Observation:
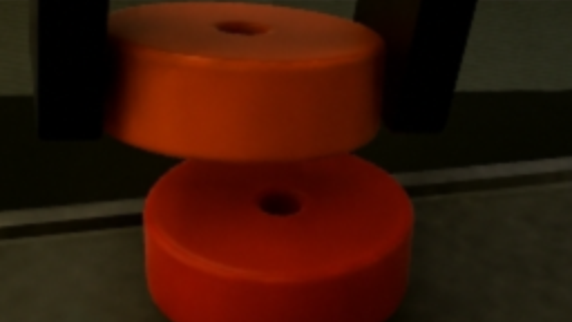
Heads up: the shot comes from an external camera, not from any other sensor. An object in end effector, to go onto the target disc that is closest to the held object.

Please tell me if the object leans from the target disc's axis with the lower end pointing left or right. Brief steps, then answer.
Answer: Lower end at x=239, y=121
10 mm back along its center line: x=242, y=40
If it were straight, that would be at x=238, y=45
The difference has a component of 3.8 px right
At about 8.64 px/mm, that's 3.8 / 8.64 = 0.4 mm
Its tail end leans asin(0.4 / 10) = 2° that way, so its lower end points left
Answer: left
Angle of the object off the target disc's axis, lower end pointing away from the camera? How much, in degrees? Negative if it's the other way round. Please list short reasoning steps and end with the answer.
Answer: If it were straight, the object would be seen about 63° from end-on
It's seen about 74° from end-on
Its tail end leans 74 - 63 = 11° away from the camera, so its lower end points towards the camera
Answer: -11
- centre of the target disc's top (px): x=280, y=200
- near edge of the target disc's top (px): x=283, y=277
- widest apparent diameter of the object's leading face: 285 px
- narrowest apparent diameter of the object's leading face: 81 px
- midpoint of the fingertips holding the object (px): x=235, y=94
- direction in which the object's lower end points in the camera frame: [-0.09, 0.94, 0.33]
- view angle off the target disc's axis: 59°
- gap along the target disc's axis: 11.0 mm
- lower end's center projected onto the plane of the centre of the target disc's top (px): x=240, y=200
